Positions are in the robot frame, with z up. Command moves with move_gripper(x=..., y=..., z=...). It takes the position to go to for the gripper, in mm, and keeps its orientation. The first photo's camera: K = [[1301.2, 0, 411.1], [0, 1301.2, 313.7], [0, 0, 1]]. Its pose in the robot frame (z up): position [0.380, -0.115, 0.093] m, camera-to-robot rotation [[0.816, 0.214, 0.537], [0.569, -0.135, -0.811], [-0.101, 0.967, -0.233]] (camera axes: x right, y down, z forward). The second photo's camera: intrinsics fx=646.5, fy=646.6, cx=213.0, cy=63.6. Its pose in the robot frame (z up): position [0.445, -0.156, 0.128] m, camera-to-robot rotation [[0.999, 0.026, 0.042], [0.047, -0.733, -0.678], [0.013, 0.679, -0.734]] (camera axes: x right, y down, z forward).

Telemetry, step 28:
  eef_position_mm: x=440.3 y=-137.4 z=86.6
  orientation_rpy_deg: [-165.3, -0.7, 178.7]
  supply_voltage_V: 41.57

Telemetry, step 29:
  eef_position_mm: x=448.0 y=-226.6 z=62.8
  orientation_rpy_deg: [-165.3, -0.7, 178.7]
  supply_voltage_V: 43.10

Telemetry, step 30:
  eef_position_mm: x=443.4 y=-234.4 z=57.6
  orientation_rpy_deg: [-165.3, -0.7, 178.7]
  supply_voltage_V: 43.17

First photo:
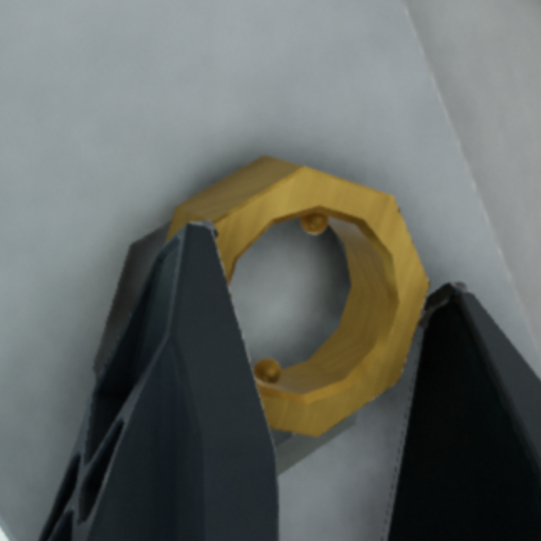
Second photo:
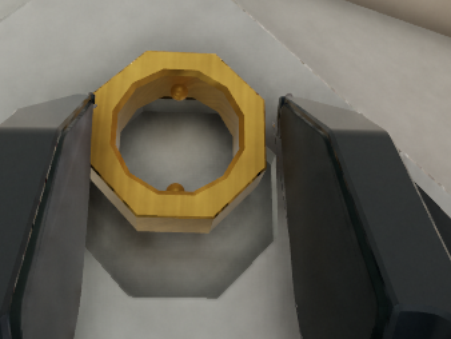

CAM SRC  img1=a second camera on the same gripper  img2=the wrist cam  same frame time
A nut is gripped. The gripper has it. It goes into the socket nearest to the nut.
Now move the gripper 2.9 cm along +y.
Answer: move_gripper(x=443.4, y=-205.4, z=57.6)

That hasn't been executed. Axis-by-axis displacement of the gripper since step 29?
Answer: x=-4.6 y=-7.8 z=-5.2

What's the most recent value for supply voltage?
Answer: 43.17 V

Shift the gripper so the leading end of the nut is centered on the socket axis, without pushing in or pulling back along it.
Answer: move_gripper(x=443.7, y=-236.7, z=63.7)
